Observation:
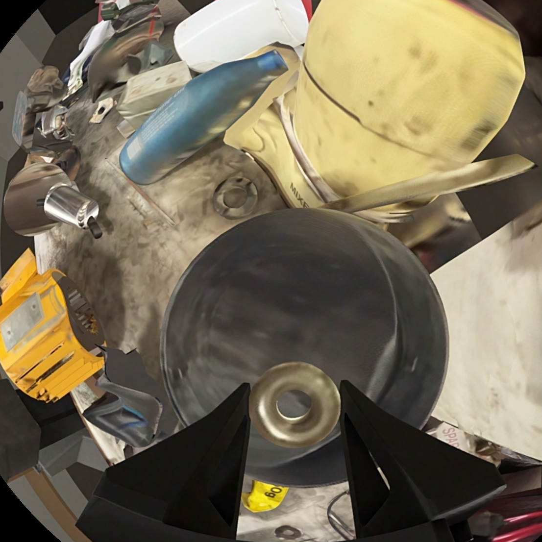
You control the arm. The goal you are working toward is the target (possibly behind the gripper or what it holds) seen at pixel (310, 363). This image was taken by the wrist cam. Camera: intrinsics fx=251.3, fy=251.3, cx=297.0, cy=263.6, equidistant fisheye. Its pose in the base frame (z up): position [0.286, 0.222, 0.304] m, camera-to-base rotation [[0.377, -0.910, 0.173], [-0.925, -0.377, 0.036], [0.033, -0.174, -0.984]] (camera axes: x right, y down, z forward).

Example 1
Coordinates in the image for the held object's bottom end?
[294, 402]
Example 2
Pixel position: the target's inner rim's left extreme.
[166, 379]
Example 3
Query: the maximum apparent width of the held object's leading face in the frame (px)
85
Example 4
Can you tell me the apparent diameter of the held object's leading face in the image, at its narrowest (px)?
78
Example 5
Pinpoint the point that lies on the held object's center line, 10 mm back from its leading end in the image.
[294, 407]
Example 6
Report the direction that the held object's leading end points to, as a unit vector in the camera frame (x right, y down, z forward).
[-0.02, 0.32, 0.95]
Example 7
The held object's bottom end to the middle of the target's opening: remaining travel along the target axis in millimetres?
Unclear when looking along the axis: roughly 0 to 11 mm. A side view would help.
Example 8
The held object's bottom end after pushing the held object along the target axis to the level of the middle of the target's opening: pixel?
[294, 397]
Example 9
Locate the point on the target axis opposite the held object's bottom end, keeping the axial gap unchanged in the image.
[311, 366]
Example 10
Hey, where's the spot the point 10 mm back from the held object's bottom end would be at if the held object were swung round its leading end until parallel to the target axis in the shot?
[294, 410]
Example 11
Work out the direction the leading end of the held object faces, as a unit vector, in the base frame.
[-0.13, -0.07, -0.99]
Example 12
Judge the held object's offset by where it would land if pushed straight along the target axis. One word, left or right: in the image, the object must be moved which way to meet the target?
right
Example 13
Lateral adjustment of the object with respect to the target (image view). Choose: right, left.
Right
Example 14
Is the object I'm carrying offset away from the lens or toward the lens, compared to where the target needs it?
It's offset away from the lens.
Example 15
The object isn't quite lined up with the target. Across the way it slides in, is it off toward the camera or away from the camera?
away
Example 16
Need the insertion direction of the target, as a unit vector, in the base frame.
[0.00, 0.00, -1.00]
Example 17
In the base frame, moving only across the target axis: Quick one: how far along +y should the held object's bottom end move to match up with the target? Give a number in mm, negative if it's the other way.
-0.7
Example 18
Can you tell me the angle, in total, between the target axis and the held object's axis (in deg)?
9
